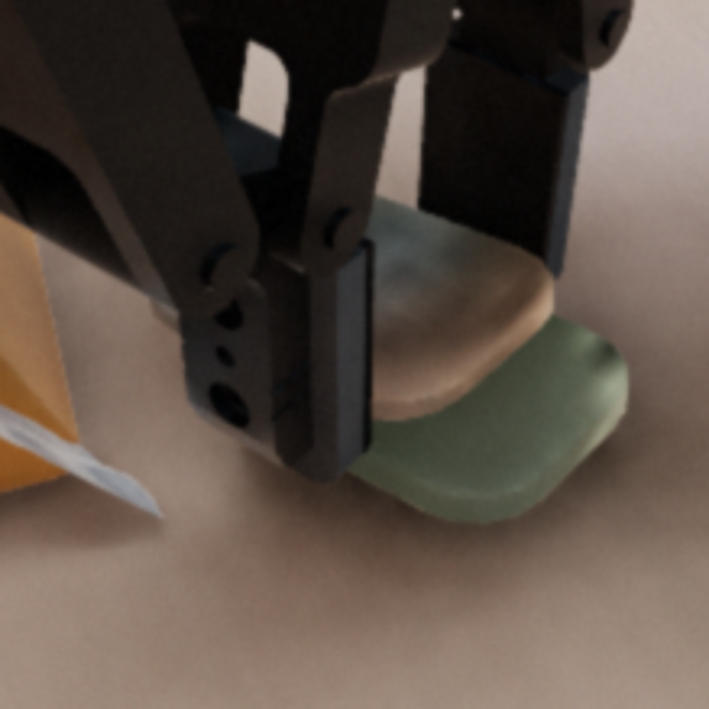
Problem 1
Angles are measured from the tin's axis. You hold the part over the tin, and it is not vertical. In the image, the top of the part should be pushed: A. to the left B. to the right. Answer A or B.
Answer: B

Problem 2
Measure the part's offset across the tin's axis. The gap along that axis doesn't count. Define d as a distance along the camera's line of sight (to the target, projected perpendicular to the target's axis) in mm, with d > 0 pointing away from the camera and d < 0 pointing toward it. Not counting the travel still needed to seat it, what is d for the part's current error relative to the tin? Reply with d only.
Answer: 8.2

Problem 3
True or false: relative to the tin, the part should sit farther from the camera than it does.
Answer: False

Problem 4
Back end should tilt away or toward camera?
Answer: toward

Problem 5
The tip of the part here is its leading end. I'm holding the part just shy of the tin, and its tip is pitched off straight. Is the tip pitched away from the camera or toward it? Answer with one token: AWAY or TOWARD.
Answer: TOWARD

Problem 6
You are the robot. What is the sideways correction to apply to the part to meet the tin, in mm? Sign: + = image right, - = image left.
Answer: +9.8 mm

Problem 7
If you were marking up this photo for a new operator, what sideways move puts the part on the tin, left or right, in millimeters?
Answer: Right, 9.8 mm

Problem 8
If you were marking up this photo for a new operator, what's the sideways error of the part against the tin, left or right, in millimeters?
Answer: Left, 9.8 mm
